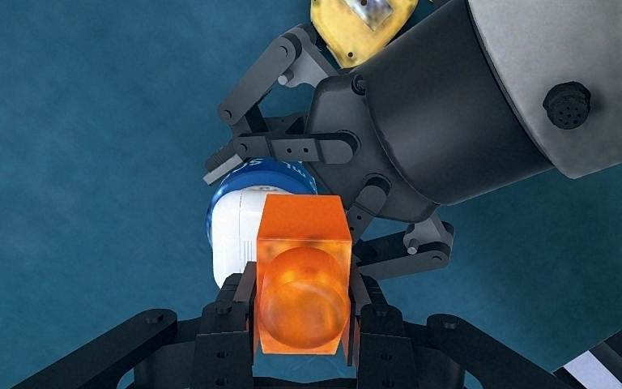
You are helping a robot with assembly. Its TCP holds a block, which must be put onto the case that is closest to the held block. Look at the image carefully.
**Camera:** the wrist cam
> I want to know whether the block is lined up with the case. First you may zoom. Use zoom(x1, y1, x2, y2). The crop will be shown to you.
zoom(170, 139, 420, 389)
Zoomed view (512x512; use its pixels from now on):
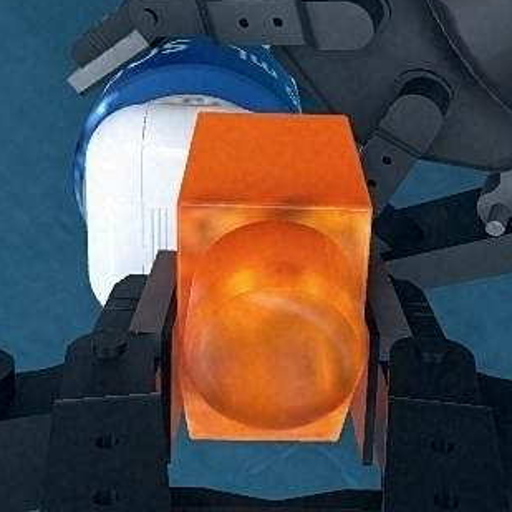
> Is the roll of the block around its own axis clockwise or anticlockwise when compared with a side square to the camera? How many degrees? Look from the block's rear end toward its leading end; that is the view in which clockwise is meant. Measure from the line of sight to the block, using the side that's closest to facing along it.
clockwise, 2 degrees
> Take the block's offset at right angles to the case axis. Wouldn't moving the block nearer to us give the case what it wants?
No
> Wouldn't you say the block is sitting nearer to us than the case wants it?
Yes
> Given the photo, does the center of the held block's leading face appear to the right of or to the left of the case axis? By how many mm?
right, 19 mm
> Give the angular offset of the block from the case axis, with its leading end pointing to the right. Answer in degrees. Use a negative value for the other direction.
0
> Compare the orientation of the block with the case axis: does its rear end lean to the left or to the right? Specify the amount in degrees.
0 degrees
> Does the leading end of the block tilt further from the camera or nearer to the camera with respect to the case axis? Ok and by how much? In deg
nearer, 2 degrees
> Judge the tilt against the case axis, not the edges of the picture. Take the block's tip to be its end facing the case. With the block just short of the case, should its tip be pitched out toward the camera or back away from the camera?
Back away from the camera
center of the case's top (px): (182,237)
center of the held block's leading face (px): (268,252)
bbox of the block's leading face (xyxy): [197, 110, 348, 377]
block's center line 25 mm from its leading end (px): (268,320)
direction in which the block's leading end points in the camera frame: [-0.02, -0.33, 0.94]
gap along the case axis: 12 mm
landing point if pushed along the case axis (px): (268,227)
